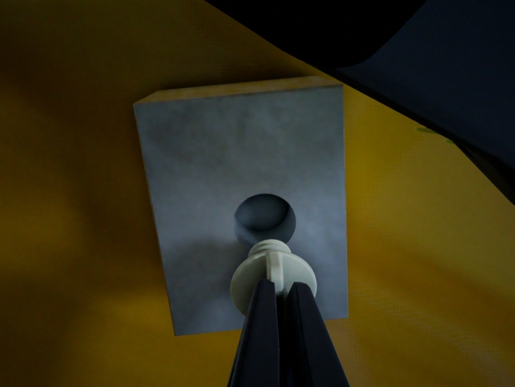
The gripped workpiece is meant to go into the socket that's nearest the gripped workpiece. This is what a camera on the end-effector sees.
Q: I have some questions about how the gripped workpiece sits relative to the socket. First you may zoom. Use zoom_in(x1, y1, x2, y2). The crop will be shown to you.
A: zoom_in(200, 130, 410, 340)
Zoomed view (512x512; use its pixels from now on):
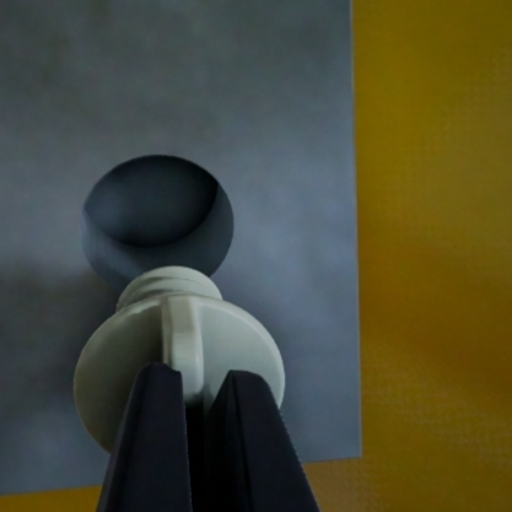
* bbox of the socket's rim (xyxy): [79, 155, 233, 297]

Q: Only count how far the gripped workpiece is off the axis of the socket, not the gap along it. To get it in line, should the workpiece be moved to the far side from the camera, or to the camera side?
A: To the camera side, 7.9 mm.
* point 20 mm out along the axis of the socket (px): (171, 312)
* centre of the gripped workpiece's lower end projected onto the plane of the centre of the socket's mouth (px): (167, 291)

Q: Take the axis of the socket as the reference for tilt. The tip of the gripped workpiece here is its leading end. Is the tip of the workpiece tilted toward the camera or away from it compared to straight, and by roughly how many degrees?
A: Toward the camera, 4°
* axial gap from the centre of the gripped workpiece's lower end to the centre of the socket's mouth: 3.5 mm
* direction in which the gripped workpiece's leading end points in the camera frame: [-0.05, -0.39, 0.92]
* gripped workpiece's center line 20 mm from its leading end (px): (186, 420)
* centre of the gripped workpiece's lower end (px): (170, 306)
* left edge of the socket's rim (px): (80, 241)
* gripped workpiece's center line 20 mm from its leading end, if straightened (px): (187, 406)
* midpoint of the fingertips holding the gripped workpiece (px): (190, 394)

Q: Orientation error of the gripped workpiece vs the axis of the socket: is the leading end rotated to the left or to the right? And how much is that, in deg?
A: right, 1 degree

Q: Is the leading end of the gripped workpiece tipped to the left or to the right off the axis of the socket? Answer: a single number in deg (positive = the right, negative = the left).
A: +1
